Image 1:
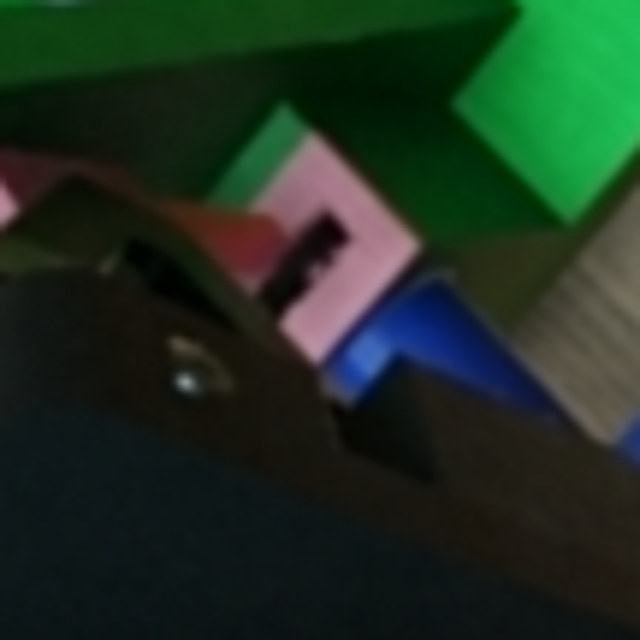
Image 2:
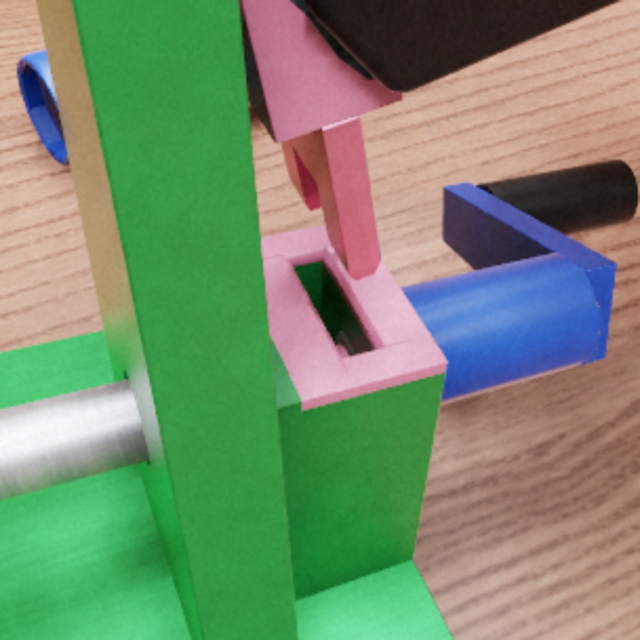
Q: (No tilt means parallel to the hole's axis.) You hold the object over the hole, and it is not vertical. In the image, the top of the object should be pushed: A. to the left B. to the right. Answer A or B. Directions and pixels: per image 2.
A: B

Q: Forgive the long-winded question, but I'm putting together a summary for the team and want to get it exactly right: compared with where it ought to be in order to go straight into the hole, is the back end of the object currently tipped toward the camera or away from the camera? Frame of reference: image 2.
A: Toward

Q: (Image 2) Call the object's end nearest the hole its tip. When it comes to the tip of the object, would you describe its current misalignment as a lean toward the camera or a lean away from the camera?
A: Away

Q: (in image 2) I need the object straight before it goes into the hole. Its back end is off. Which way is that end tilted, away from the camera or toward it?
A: Toward the camera.
